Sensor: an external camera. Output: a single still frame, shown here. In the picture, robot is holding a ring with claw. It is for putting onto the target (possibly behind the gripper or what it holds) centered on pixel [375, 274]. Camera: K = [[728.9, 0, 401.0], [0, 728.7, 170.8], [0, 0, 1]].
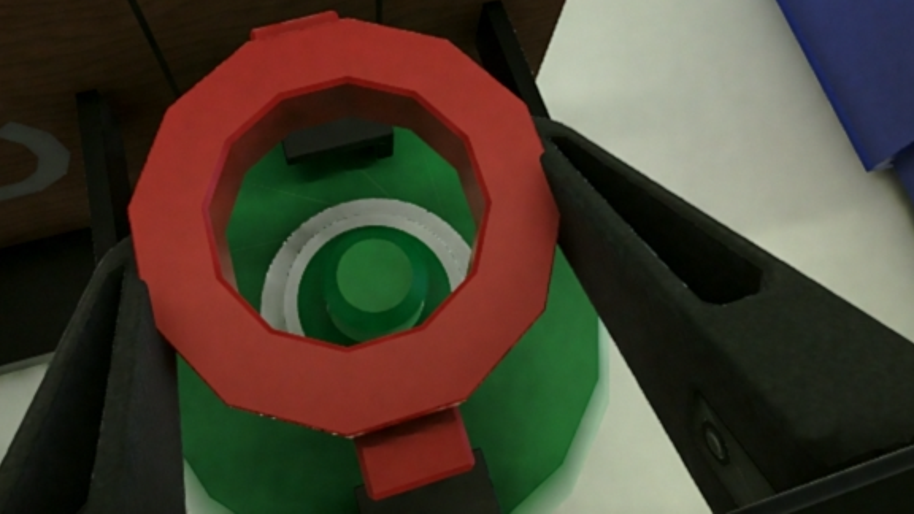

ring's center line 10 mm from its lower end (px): (348, 212)
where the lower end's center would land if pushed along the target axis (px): (354, 262)
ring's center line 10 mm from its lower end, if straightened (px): (349, 209)

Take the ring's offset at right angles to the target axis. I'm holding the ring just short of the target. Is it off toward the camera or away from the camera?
It's off away from the camera.

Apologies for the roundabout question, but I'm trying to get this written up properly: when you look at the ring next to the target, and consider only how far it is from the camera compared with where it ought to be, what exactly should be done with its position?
Move it closer to the camera

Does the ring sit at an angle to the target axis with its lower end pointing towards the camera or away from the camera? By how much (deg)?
3 degrees away
